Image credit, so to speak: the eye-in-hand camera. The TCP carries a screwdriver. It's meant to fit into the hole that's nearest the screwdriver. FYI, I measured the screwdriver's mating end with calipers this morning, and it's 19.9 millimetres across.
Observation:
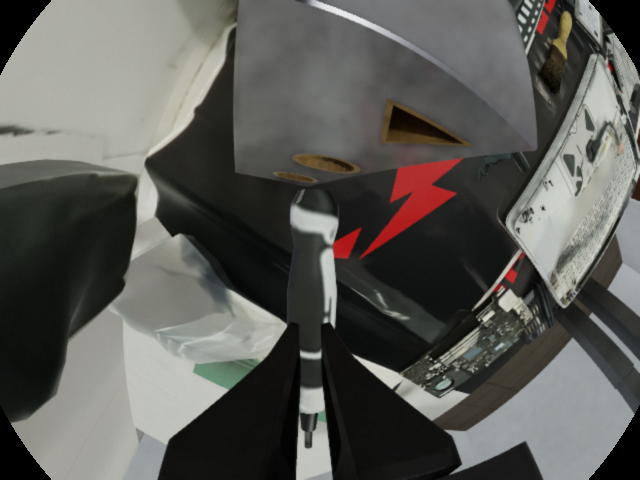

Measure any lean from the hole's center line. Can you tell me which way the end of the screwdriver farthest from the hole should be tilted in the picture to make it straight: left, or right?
Left
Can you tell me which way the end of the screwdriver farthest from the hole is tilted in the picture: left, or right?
Right
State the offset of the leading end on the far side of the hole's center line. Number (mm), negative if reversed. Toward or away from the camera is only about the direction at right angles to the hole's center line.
7.0
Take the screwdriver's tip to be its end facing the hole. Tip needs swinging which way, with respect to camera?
Toward the camera.
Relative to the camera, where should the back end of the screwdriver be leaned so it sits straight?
Away from the camera
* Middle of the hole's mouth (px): (326, 164)
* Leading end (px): (315, 192)
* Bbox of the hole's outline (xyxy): [298, 155, 354, 171]
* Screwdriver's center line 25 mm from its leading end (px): (313, 252)
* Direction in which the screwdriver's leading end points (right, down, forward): [0.03, -1.00, -0.03]
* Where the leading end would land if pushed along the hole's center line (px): (320, 166)
